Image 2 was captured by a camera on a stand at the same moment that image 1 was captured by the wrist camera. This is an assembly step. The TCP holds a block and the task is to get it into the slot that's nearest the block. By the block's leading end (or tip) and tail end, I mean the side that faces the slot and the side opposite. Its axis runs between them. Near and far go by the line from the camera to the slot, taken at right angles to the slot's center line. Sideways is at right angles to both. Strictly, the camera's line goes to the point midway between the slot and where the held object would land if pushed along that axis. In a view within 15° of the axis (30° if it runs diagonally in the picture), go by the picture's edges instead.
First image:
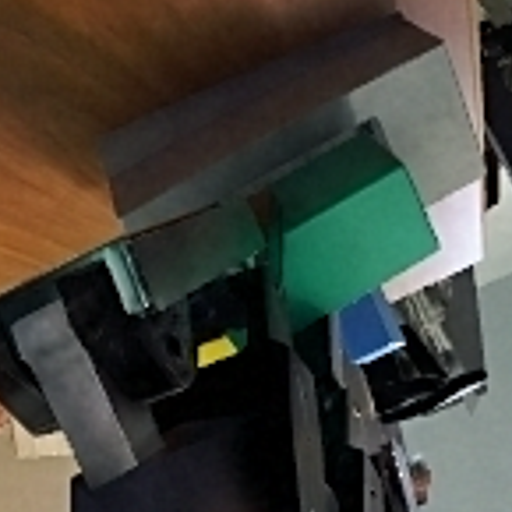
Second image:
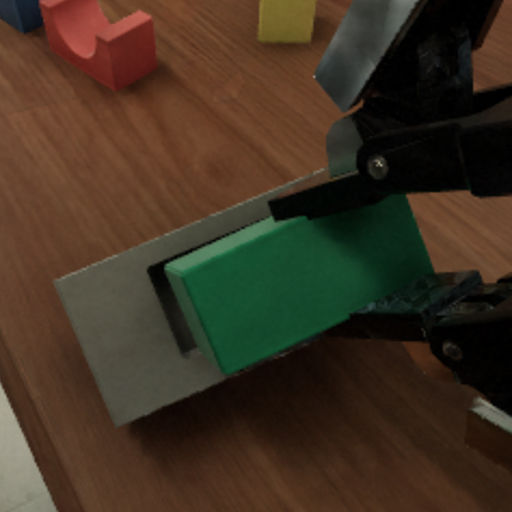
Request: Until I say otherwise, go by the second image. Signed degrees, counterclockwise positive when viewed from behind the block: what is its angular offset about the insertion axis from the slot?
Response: +2
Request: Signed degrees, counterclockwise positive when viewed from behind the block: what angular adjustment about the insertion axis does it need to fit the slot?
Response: -2
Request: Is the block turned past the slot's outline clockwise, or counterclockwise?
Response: counterclockwise
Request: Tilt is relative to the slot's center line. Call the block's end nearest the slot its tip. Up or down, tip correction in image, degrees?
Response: Down 4°
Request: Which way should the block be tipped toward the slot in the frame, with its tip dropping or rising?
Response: dropping
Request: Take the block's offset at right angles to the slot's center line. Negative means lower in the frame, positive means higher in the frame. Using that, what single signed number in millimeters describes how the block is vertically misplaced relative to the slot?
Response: +2.1 mm
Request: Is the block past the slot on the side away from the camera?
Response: Yes
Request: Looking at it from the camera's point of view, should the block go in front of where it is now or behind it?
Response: front
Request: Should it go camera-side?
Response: Yes.
